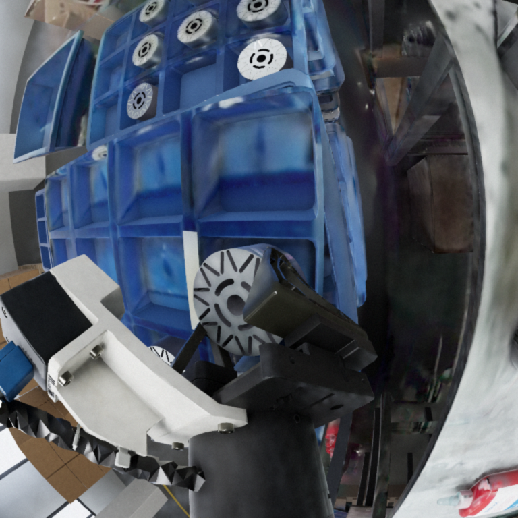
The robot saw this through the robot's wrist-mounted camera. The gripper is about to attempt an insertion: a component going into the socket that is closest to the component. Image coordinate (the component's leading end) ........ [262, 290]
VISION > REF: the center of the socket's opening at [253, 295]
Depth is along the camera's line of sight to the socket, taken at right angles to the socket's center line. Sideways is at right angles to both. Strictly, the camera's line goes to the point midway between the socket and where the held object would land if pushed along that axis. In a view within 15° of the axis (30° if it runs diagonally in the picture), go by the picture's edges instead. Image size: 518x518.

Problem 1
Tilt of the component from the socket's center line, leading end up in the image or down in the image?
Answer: Down

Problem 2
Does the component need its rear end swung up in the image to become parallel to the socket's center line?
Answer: No

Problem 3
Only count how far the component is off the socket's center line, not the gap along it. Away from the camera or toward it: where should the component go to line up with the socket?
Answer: Away from it
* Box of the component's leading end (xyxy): [223, 243, 308, 334]
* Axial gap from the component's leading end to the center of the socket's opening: 7.9 mm
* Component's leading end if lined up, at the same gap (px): [250, 298]
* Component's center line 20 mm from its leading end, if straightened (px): [252, 299]
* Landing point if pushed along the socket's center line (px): [266, 287]
